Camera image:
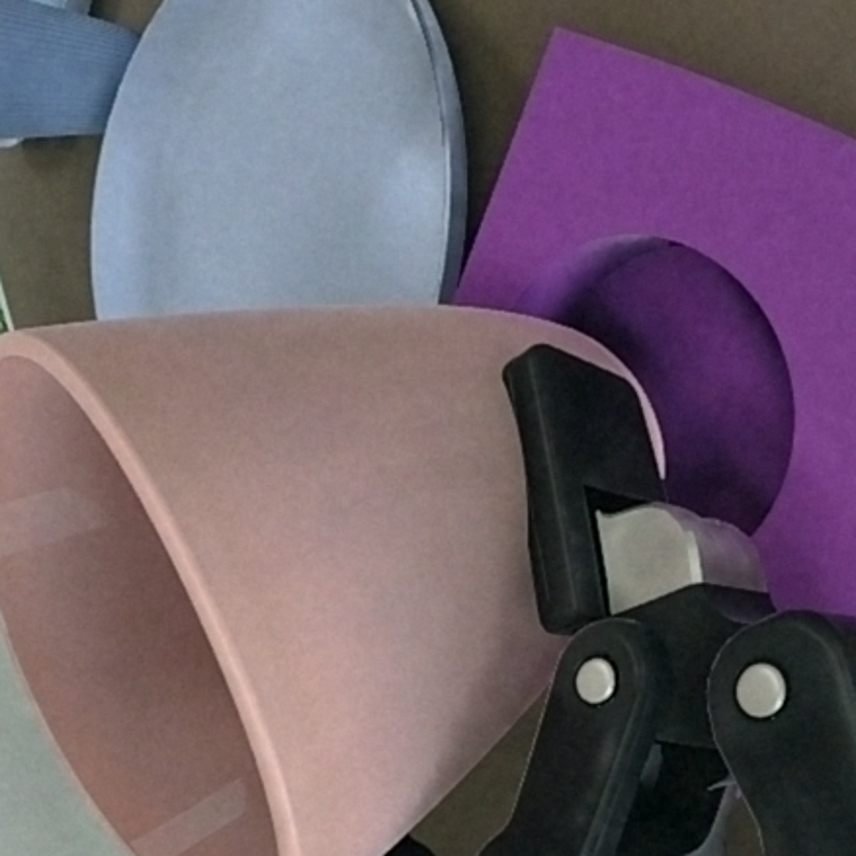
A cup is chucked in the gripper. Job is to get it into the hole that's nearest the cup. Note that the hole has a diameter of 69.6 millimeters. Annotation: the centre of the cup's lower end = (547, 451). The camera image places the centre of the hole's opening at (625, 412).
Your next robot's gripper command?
Tilt the cup's rear end 6.7° up in the image, pivoting on its leading end. Shift the cup 3.8 mm up in the image and 17.7 mm towards the camera. Then slide it straight in.
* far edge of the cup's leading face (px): (453, 472)
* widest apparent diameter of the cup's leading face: 257 px
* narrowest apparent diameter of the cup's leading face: 210 px
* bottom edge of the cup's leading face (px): (583, 571)
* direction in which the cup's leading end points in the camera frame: [0.65, -0.19, 0.74]
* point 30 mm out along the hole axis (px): (537, 432)
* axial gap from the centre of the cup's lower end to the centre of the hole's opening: 4.3 mm
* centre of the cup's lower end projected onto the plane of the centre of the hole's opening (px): (558, 448)
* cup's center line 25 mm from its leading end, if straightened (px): (468, 471)
